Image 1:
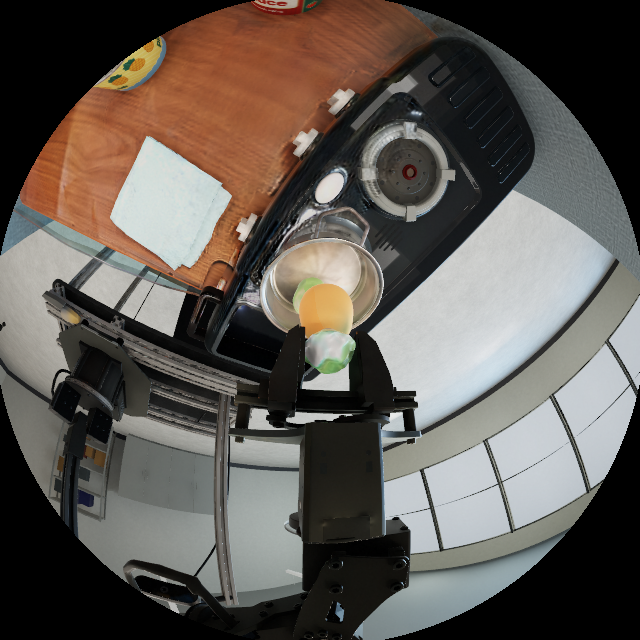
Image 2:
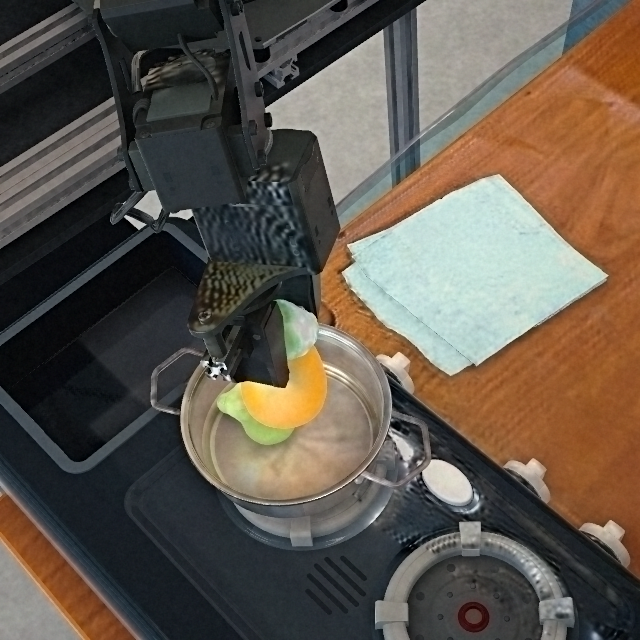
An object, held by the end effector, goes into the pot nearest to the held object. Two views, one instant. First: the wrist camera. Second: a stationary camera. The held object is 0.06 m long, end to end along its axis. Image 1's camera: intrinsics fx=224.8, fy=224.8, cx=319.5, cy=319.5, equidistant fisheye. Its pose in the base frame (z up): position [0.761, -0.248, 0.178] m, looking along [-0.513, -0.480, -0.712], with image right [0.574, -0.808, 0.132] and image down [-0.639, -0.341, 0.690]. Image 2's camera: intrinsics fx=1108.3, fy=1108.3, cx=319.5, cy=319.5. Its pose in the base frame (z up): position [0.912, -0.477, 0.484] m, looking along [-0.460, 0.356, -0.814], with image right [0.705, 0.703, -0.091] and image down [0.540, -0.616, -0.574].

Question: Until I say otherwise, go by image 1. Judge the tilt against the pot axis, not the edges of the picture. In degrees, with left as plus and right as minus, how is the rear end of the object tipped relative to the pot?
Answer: +6°
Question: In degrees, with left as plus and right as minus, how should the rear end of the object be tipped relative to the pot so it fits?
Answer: -6°
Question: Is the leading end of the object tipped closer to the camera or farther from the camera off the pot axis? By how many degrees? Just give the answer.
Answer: Farther, 5 degrees
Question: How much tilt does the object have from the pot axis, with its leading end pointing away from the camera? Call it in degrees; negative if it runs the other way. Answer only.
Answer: 5
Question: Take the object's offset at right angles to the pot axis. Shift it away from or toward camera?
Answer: Away
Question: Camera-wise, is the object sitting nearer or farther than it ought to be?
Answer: nearer
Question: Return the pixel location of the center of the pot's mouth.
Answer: (323, 296)
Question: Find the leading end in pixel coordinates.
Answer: (325, 303)
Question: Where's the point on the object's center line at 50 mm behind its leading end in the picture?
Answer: (328, 353)
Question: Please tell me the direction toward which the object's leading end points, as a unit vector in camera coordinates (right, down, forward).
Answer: [-0.02, -0.65, 0.76]
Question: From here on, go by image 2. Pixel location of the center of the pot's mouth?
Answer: (284, 407)
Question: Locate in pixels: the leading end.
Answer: (284, 397)
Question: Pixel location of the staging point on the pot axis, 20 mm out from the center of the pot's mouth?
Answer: (279, 385)
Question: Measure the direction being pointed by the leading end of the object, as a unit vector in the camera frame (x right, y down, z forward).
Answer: [0.01, 0.66, 0.75]
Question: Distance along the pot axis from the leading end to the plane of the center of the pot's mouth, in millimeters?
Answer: 9 mm
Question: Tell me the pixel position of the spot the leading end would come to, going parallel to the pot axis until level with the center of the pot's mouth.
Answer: (287, 408)
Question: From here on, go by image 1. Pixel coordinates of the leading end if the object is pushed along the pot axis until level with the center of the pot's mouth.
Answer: (323, 295)
